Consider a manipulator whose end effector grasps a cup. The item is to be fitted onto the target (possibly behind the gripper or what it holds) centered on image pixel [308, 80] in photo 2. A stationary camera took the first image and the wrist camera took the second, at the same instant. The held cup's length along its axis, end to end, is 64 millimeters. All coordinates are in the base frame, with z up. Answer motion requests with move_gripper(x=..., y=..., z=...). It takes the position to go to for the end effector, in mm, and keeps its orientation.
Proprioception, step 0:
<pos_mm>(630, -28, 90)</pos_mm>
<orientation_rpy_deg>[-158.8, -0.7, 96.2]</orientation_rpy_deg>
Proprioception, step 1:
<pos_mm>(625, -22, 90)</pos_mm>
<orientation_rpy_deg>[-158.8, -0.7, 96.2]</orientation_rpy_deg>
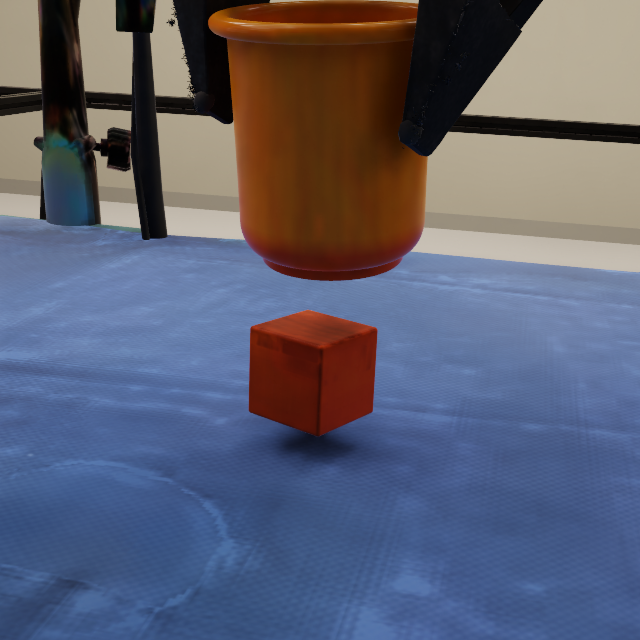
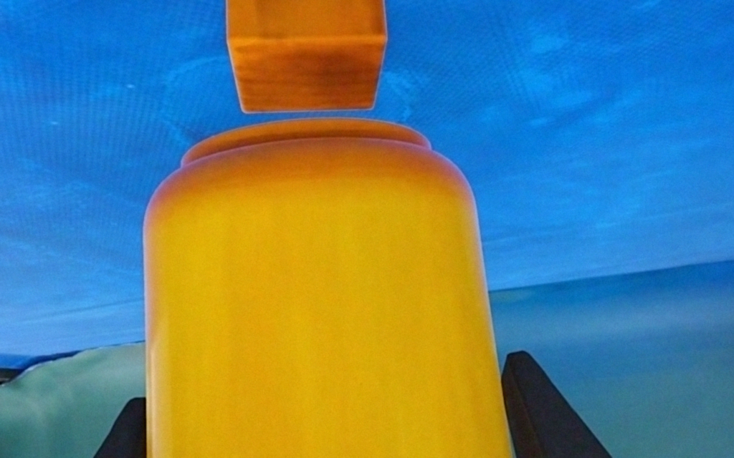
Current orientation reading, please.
[-158.8, -0.7, 96.2]
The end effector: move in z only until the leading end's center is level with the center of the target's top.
move_gripper(x=625, y=-22, z=72)
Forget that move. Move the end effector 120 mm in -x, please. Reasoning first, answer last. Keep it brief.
Now at (625, -22, 90)
Move by (-120, 0, 0)
x: 625 - 120 = 505
y: -22 + 0 = -22
z: 90 + 0 = 90
=> move_gripper(x=505, y=-22, z=90)
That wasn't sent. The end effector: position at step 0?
(630, -28, 90)
